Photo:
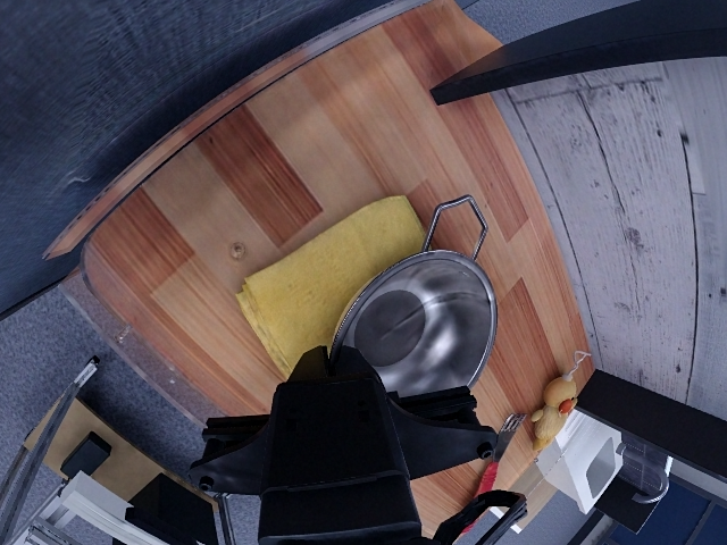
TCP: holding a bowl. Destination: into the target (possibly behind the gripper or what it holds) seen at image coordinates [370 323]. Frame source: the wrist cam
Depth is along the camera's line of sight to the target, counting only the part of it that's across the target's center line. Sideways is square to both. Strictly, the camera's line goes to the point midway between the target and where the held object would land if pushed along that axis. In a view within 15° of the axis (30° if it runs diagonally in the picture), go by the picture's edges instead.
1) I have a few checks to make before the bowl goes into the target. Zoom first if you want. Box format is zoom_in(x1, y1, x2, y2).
zoom_in(180, 185, 540, 545)
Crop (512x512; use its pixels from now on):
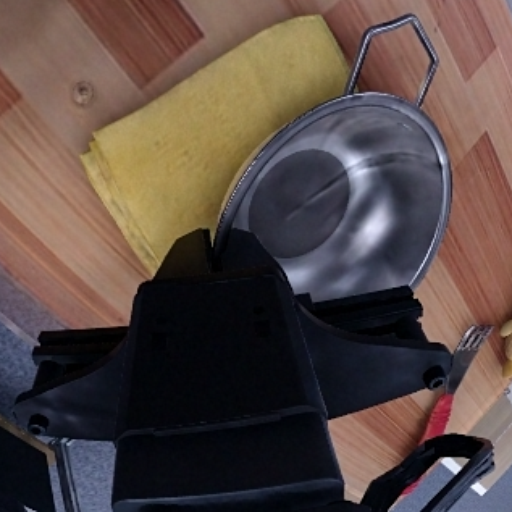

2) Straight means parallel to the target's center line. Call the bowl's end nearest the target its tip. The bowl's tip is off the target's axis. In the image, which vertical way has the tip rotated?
Up

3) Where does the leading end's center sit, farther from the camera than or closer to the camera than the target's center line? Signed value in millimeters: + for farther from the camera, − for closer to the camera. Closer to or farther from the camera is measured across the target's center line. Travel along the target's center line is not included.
9

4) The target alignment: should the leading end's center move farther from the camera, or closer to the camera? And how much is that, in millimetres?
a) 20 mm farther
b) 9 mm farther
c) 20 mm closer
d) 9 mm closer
d

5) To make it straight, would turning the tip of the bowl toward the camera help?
No

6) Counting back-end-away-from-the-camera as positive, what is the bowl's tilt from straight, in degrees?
6 degrees

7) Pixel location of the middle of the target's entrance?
(271, 196)

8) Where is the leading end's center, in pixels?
(300, 205)

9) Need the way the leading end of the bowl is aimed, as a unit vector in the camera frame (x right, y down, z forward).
[-0.46, -0.27, 0.84]

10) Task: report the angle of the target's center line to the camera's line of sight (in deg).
32°

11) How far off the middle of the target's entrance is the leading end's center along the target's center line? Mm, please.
5 mm

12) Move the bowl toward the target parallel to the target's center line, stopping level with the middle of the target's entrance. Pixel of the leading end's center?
(293, 200)

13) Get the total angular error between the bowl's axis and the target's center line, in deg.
7°
